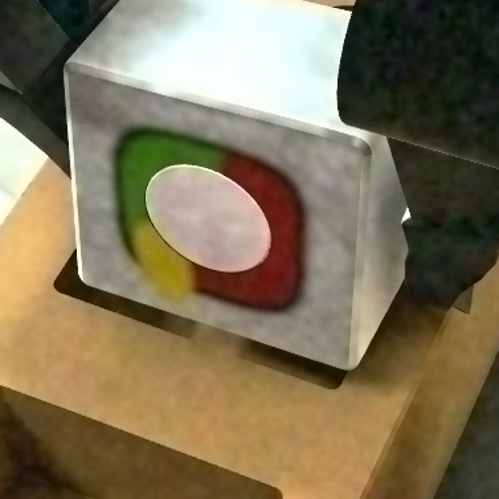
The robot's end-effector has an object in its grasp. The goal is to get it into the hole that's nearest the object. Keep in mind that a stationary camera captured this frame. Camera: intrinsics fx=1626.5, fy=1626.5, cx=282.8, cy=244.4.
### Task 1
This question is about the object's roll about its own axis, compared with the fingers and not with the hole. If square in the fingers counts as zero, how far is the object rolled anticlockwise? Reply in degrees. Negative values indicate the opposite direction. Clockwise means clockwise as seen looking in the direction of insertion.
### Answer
4
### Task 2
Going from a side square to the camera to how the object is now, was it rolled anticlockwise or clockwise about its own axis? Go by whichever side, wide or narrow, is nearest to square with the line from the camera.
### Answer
clockwise
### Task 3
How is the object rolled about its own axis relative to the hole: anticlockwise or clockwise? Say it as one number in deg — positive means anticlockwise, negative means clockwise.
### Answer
1
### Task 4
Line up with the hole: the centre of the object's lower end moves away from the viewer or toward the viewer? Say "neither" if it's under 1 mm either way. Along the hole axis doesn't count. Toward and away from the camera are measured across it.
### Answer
away
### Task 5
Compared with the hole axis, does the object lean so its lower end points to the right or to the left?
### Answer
left
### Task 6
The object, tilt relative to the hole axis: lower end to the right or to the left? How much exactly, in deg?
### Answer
left, 4°
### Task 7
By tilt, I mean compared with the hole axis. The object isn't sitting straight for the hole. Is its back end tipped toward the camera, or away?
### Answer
Away
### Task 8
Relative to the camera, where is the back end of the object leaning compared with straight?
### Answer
Away from the camera
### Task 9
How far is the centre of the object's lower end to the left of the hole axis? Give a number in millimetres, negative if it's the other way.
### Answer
-2
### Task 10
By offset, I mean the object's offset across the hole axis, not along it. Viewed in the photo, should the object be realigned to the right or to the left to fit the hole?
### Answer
Left
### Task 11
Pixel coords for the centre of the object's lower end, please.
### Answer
[247, 275]
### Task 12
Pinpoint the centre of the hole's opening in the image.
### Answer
[230, 268]
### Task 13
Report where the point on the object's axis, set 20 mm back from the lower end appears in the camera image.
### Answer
[248, 154]
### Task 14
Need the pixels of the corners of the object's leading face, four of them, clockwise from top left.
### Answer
[151, 184], [415, 264], [355, 377], [76, 286]
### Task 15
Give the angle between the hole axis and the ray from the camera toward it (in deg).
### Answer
37°
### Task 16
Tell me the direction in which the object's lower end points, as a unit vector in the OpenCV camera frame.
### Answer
[-0.02, 0.72, 0.69]
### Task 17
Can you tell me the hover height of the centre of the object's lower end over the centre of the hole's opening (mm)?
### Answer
3 mm
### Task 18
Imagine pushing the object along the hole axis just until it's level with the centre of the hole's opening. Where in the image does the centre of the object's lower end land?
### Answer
[248, 288]
